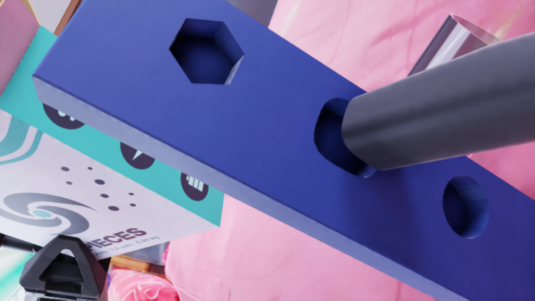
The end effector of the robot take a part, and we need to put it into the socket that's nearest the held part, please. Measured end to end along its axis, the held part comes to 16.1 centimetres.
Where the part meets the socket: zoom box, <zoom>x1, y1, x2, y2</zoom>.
<zoom>245, 0, 535, 290</zoom>
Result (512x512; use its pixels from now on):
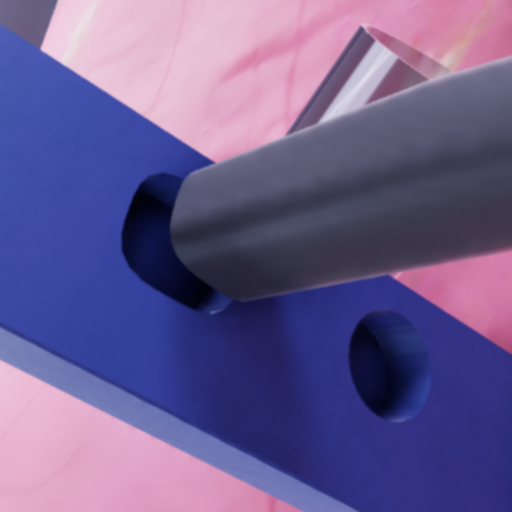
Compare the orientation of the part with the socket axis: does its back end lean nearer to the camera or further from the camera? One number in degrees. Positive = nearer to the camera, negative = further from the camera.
-8.4
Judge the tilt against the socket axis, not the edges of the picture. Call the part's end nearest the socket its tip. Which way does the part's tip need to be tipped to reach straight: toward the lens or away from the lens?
Away from the lens, by 8.4°.
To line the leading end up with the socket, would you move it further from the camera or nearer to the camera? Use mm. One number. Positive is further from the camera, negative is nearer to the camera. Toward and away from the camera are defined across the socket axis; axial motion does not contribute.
-4
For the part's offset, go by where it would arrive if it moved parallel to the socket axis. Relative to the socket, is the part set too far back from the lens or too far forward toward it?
Too far back from the lens, 4 mm.
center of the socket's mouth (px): [187, 242]
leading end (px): [218, 237]
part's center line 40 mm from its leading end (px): [424, 176]
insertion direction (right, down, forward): [-0.40, 0.20, 0.89]
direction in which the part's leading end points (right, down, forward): [-0.54, 0.19, 0.82]
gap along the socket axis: 4 mm
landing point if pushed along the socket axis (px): [207, 241]
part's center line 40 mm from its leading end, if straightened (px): [395, 171]
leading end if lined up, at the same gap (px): [198, 238]
